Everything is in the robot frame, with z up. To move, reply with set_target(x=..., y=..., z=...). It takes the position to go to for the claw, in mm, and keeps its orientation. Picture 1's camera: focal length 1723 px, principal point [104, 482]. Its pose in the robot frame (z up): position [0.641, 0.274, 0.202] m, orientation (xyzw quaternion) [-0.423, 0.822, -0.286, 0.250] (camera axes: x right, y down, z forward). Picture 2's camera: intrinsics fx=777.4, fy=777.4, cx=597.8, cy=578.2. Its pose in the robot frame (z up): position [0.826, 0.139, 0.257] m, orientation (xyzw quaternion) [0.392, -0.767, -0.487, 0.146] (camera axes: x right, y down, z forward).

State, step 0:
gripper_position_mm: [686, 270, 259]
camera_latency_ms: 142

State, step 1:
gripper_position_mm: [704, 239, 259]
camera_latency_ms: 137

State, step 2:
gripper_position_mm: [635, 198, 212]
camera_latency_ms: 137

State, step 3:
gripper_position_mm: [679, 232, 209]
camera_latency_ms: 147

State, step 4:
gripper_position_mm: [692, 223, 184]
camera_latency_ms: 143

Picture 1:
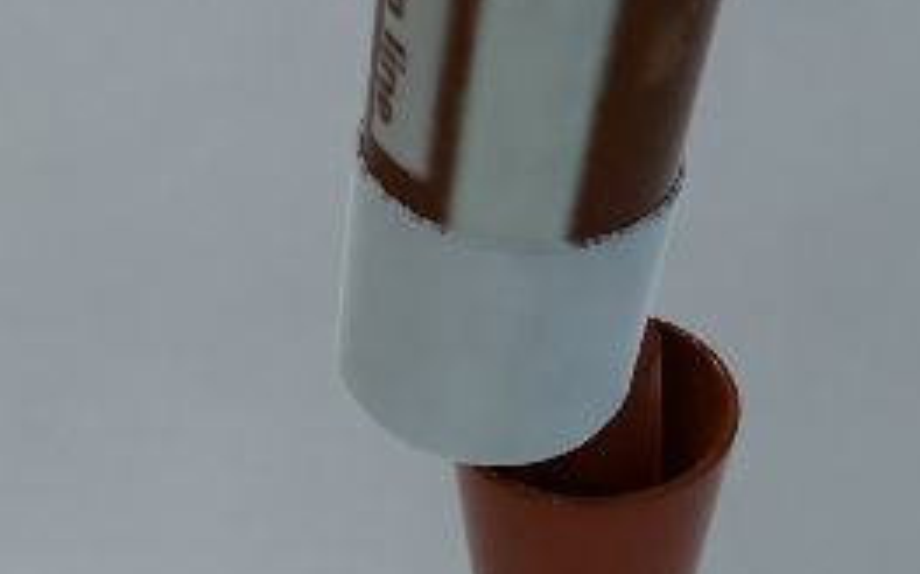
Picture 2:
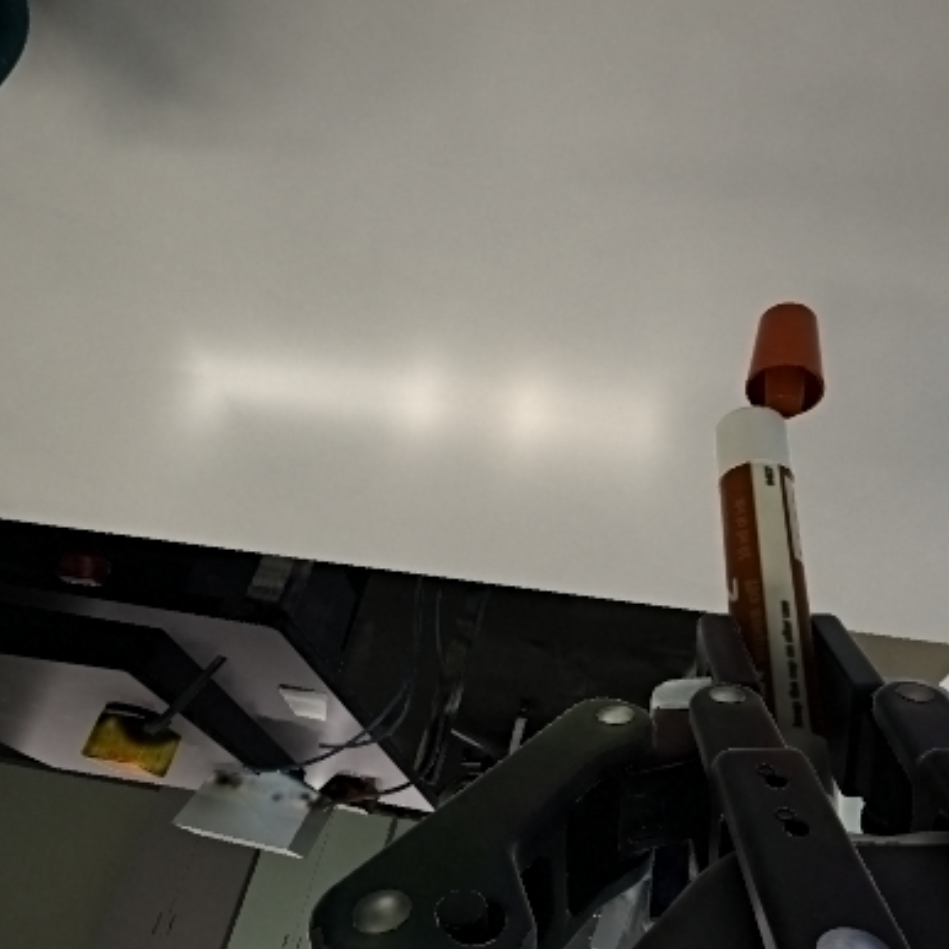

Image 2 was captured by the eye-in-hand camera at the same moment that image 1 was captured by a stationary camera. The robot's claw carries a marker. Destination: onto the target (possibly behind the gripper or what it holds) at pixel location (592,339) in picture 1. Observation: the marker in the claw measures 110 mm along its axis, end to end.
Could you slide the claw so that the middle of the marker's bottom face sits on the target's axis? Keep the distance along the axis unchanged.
set_target(x=692, y=214, z=184)
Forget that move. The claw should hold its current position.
set_target(x=692, y=223, z=184)
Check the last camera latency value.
143 ms
